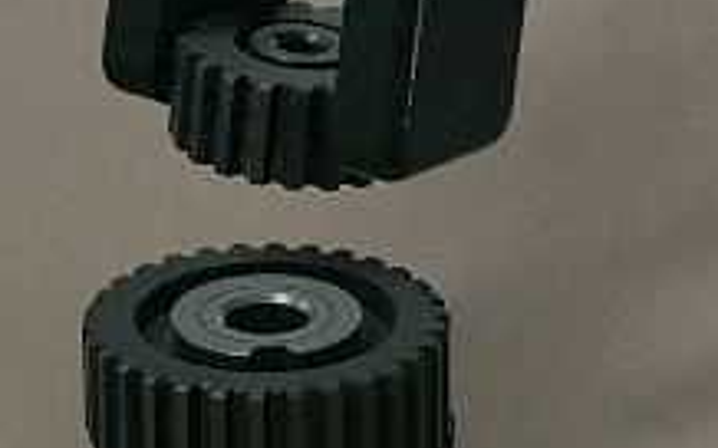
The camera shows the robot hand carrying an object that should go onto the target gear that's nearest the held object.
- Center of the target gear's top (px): [266, 313]
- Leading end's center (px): [292, 143]
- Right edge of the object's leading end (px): [416, 154]
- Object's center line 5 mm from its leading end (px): [297, 91]
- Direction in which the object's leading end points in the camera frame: [-0.10, 0.88, 0.46]
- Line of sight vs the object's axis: 67.9°
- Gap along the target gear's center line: 10.1 mm
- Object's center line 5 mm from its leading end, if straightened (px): [291, 91]
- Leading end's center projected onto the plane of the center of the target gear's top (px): [293, 247]
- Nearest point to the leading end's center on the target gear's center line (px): [265, 208]

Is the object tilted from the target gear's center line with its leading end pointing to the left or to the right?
Left

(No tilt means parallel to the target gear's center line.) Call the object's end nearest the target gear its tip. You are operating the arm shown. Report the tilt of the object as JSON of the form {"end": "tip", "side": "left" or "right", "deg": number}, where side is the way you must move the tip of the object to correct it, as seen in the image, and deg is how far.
{"end": "tip", "side": "right", "deg": 5.9}

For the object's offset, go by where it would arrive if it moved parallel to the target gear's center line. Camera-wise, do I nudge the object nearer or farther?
nearer

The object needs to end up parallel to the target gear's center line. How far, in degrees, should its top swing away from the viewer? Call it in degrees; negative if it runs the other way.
-1.0
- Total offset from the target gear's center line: 14.5 mm
